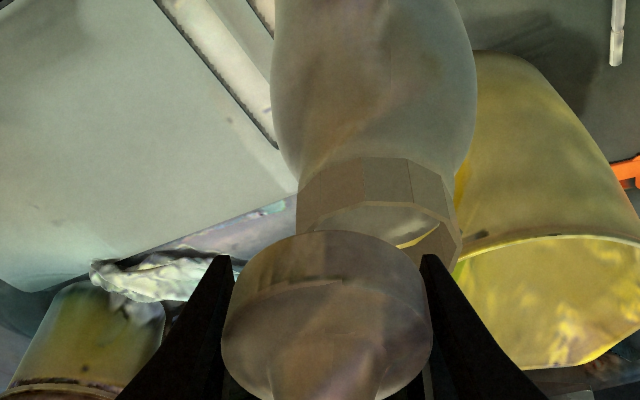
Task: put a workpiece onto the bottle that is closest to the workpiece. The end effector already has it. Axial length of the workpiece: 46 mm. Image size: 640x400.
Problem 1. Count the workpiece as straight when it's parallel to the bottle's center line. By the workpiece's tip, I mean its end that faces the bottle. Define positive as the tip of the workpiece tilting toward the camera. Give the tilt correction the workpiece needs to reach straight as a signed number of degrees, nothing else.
13

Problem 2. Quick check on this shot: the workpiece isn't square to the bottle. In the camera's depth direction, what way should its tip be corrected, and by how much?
Toward the camera, 13°

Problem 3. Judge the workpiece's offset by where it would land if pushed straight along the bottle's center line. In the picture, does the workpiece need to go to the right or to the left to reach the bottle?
It needs to go to the right.

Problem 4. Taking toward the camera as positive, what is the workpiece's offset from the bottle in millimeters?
-5.4 mm

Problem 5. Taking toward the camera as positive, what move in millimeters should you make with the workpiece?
5.4 mm

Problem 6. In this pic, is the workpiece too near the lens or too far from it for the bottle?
Too far
